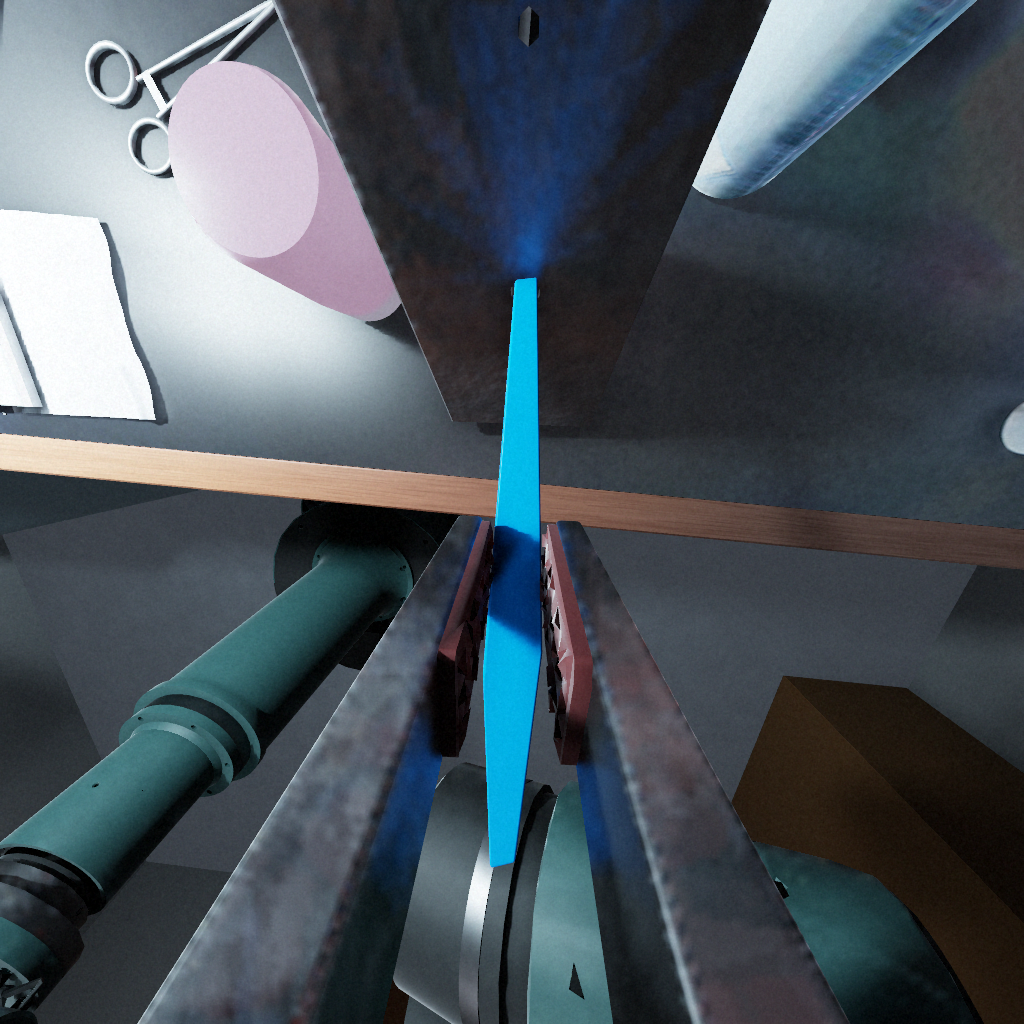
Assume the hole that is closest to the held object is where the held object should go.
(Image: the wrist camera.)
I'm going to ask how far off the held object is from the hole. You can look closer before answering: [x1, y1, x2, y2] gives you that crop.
[400, 230, 580, 410]
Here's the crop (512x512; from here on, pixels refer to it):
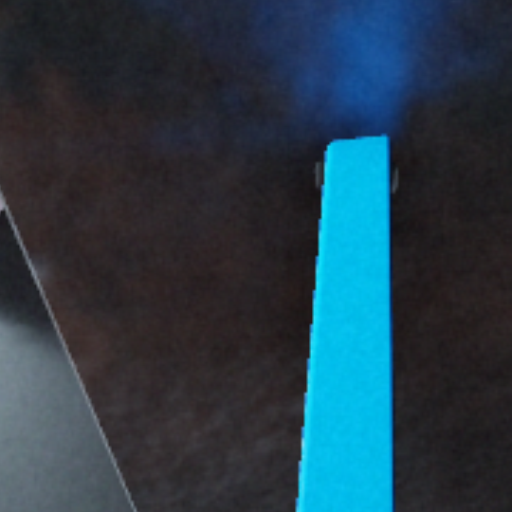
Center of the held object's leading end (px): (359, 143)
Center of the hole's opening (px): (356, 177)
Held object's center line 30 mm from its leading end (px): (349, 438)
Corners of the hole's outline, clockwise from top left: (314, 160), (398, 162), (396, 194), (316, 192)
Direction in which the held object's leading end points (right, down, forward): [0.04, -0.99, 0.13]
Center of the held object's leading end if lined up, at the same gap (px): (355, 190)
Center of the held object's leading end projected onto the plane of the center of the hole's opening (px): (360, 130)
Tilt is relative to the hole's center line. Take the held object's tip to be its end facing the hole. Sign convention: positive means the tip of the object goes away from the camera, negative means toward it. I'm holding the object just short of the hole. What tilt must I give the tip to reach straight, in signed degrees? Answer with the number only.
5
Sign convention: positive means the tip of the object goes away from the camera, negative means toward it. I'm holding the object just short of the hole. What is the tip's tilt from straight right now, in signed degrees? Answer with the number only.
-5
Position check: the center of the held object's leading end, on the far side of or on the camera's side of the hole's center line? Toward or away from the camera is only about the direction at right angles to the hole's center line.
Camera's side
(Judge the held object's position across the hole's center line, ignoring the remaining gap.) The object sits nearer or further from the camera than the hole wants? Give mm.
Nearer, 5 mm.
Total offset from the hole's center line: 5 mm
